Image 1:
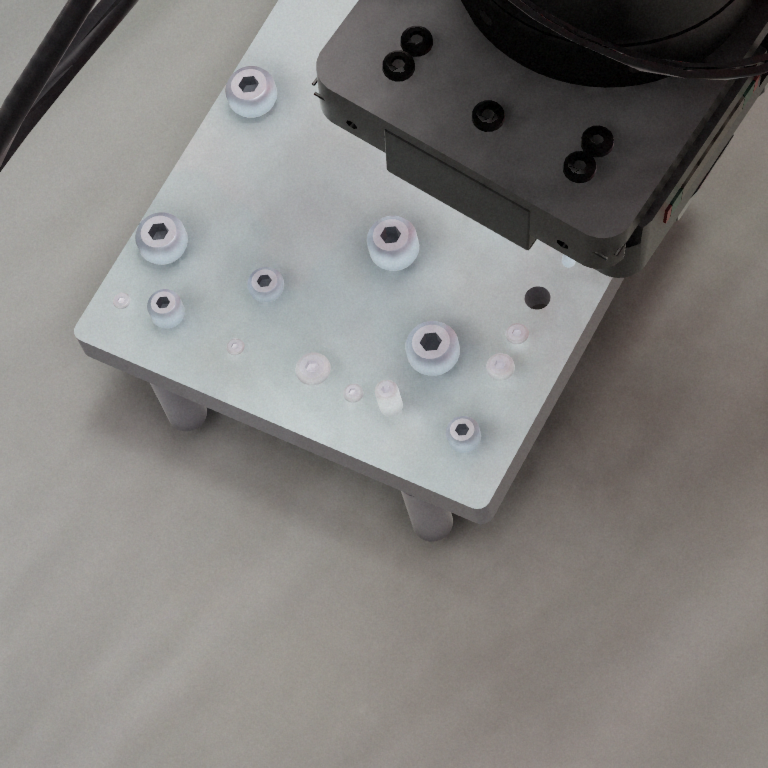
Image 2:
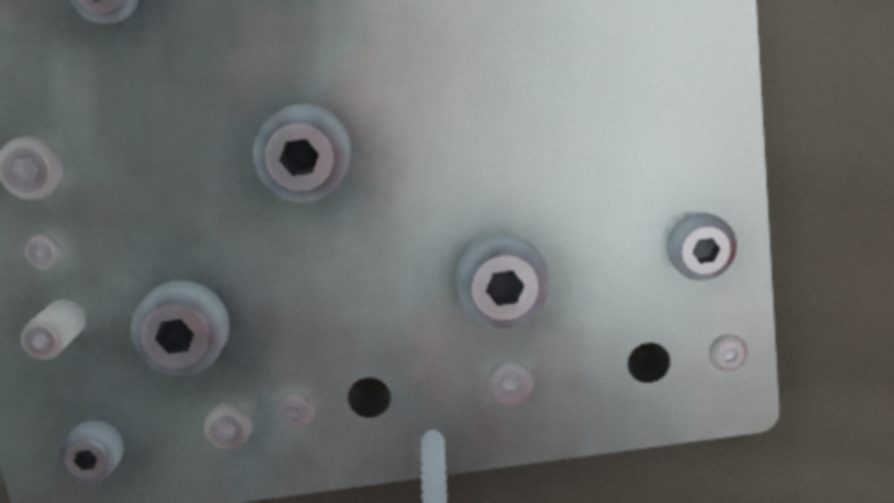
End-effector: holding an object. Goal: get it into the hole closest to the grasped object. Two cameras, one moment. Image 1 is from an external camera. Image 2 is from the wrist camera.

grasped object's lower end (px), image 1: [568, 262]
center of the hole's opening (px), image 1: [537, 297]
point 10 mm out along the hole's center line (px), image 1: [533, 278]
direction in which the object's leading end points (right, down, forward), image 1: [-0.02, 0.33, 0.94]
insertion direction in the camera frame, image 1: [0.14, 0.43, 0.89]
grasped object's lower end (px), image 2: [432, 438]
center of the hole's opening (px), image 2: [369, 397]
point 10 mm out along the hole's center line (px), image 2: [365, 427]
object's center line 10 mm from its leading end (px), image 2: [434, 485]
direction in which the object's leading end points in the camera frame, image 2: [-0.03, -0.44, 0.90]
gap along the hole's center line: 6.6 mm
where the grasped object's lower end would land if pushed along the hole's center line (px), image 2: [431, 417]
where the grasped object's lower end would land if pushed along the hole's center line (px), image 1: [570, 275]

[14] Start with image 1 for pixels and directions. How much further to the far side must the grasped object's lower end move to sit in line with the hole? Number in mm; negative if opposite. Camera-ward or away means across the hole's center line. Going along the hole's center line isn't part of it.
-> -4.4

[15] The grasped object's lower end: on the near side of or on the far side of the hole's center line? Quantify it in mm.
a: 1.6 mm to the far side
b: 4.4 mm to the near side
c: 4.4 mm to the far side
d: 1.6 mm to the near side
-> c

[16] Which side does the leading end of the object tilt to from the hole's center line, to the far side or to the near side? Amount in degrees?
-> Unclear from this view: somewhere between 19.0 deg to the near side and 16.0 deg to the far side. A closer look or another angle would help.

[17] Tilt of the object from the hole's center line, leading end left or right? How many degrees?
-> Can't tell exactly from this view: somewhere between 14.0 deg left and 17.0 deg right. I'd look again from closer, or from another side.

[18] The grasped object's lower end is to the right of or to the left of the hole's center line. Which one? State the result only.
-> right

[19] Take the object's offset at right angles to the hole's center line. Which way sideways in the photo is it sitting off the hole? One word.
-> right

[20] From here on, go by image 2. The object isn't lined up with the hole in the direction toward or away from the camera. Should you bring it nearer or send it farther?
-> Nearer

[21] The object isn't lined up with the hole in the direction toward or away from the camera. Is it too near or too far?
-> Too far
